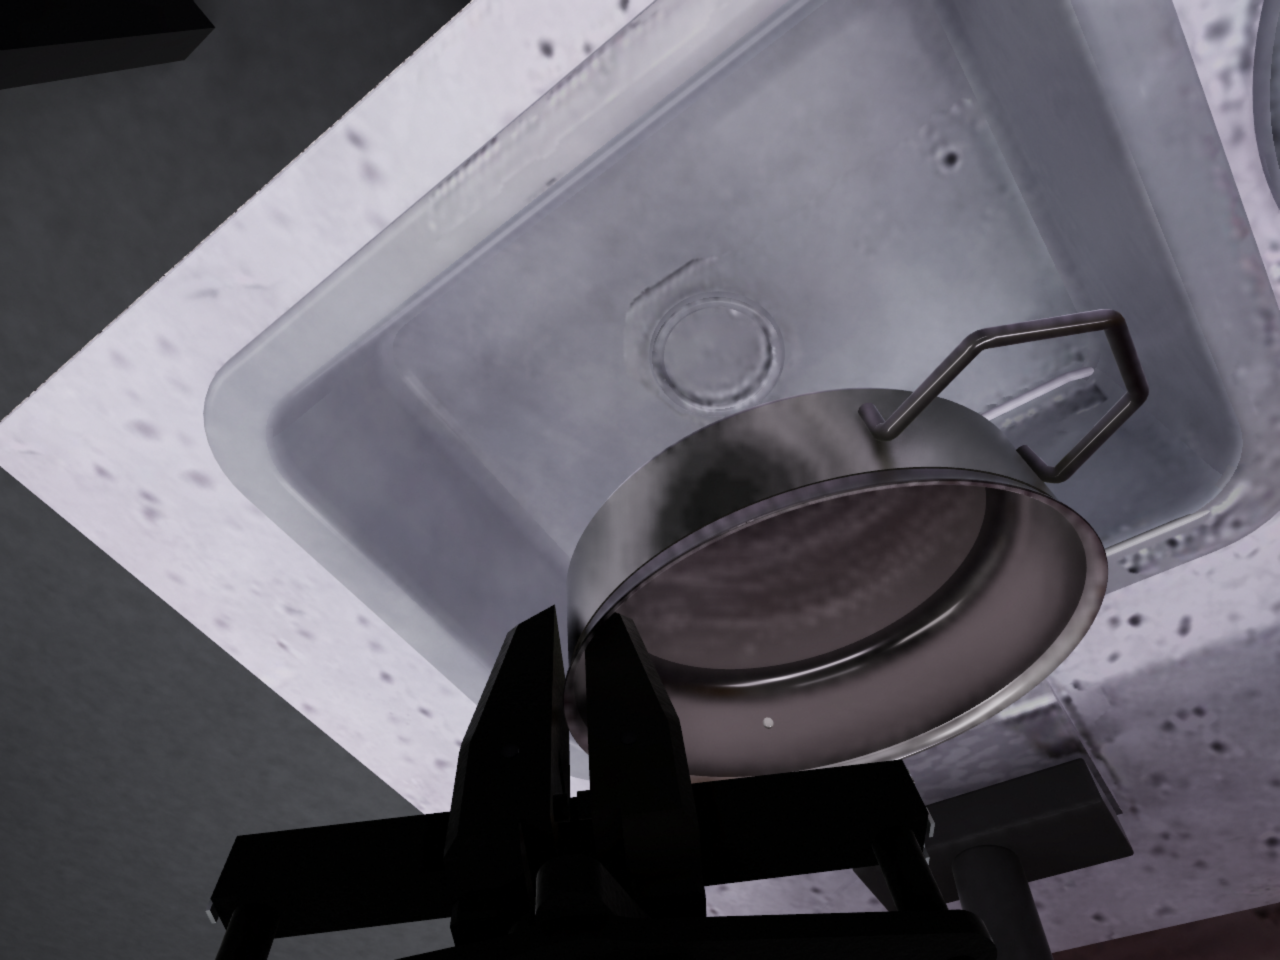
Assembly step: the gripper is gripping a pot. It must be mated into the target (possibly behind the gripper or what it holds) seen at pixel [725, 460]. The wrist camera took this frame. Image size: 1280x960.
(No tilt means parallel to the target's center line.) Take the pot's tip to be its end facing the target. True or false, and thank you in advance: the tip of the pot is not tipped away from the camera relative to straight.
True
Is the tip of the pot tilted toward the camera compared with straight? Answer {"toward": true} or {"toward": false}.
{"toward": true}
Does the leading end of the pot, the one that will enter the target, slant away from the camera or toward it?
toward
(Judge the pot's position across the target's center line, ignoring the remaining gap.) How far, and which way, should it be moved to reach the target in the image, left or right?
13.5 mm left
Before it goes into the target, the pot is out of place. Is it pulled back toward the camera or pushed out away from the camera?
Pulled back
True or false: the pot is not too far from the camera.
True
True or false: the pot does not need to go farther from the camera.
False
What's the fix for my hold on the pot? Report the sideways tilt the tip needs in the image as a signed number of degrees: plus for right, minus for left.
12°
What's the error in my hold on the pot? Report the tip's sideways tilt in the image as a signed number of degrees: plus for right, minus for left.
-12°
